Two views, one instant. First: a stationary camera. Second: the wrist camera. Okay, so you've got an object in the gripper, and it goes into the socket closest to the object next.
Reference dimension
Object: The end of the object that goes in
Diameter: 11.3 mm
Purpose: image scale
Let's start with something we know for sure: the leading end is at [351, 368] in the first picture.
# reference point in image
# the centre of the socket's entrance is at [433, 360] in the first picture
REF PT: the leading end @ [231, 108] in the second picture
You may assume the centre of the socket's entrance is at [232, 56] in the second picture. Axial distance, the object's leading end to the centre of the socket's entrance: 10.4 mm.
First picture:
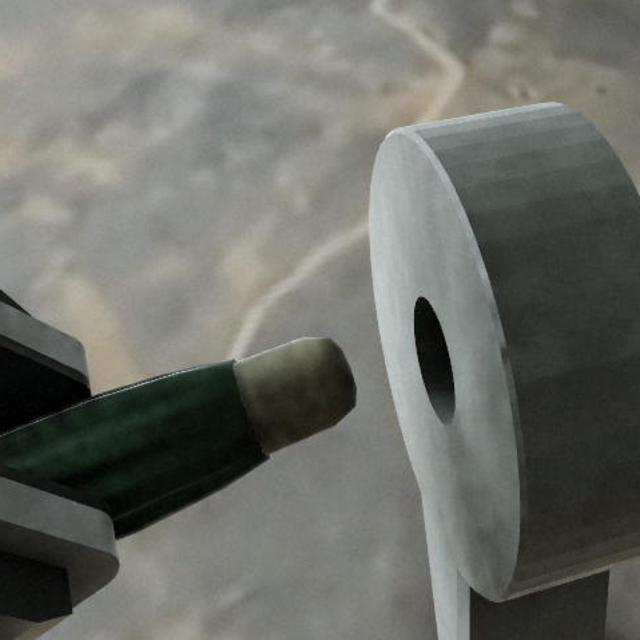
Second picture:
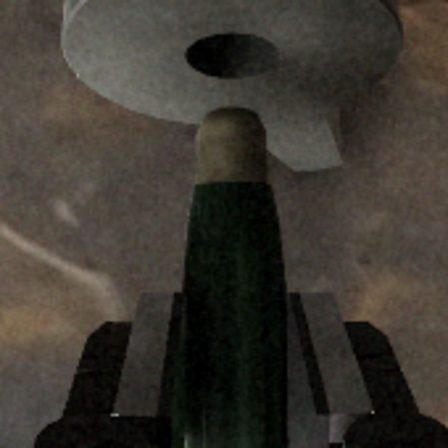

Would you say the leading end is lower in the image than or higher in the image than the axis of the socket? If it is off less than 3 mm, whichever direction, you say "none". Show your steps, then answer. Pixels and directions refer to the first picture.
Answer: Leading end at [351, 368], socket at [433, 360]
Gap along the axis ≈ 10.4 mm
Pushed straight in, it lands at [433, 349]
Its miss has a component of 10.8 px toward the top of the picture
Scale that way ≈ 8.34 px/mm
Offset = 10.8 / 8.34 = 1.3 mm
Final answer: none
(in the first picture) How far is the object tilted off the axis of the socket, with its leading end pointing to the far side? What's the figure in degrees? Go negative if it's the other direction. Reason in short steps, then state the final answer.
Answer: If it were straight, the object would be seen about 80° from end-on
It's seen about 91° from end-on
Its rear end leans 91 - 80 = 11° to the far side, so its leading end points to the near side
Final answer: -11
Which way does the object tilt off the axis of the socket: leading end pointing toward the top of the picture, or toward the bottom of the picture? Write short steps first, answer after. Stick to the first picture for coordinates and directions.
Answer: Leading end at [351, 368]
30 mm back along its center line: [106, 466]
If it were straight, that would be at [90, 428]
The difference has a component of 41.5 px toward the bottom of the picture
At about 8.99 px/mm, that's 41.5 / 8.99 = 4.6 mm
Its rear end leans asin(4.6 / 30) = 9° that way, so its leading end points toward the top of the picture
Final answer: up
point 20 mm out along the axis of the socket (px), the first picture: [272, 398]
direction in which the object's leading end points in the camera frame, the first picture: [0.93, -0.35, 0.14]
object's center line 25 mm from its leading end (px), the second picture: [234, 264]
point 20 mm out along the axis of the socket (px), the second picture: [233, 168]
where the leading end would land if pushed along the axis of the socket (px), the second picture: [231, 51]
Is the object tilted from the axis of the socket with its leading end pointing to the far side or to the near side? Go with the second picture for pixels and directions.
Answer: near side
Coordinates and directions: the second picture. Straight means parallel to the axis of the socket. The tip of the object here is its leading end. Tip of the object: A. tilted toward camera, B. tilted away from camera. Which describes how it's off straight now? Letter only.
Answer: A
